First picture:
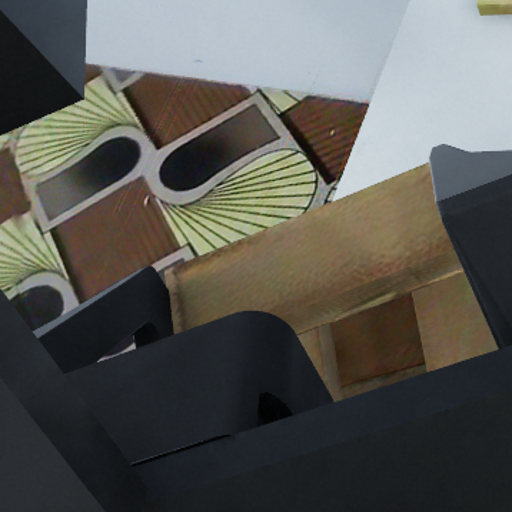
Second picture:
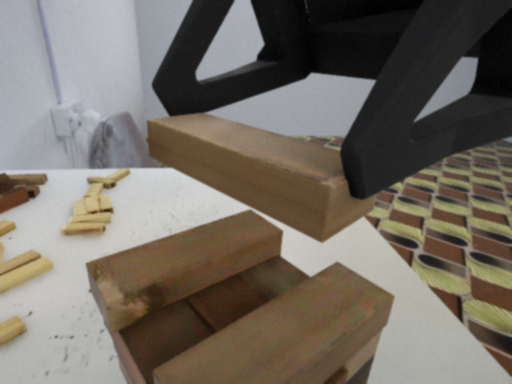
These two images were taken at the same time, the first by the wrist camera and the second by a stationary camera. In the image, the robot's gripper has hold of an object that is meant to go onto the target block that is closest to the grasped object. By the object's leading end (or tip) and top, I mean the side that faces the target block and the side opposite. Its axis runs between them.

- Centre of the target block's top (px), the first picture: (380, 333)
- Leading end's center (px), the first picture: (327, 277)
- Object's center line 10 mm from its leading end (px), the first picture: (311, 260)
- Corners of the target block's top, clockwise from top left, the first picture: (328, 309), (419, 282), (436, 359), (340, 385)
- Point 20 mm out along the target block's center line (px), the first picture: (356, 308)
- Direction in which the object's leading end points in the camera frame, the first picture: [0.37, 0.47, 0.80]
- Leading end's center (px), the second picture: (244, 179)
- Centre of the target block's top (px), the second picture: (237, 308)
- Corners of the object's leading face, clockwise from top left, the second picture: (148, 156), (202, 145), (373, 210), (322, 244)
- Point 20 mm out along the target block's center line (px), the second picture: (238, 259)
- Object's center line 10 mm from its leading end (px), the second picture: (245, 146)
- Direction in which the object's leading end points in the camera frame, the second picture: [-0.05, 0.91, 0.41]
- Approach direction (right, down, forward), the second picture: [-0.05, 0.91, 0.41]
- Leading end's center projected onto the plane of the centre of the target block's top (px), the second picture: (240, 302)
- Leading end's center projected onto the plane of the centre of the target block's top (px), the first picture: (386, 340)
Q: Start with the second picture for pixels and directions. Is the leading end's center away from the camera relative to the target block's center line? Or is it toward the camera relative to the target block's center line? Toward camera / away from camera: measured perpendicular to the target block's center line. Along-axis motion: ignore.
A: Away
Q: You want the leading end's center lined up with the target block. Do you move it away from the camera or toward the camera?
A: Toward
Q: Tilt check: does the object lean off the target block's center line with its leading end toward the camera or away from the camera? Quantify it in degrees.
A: 0°
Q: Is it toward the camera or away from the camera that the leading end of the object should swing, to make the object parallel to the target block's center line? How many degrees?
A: 0°
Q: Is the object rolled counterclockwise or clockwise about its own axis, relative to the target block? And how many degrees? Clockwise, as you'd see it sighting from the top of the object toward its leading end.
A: Counterclockwise, 5°
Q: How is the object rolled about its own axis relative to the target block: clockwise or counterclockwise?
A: Counterclockwise
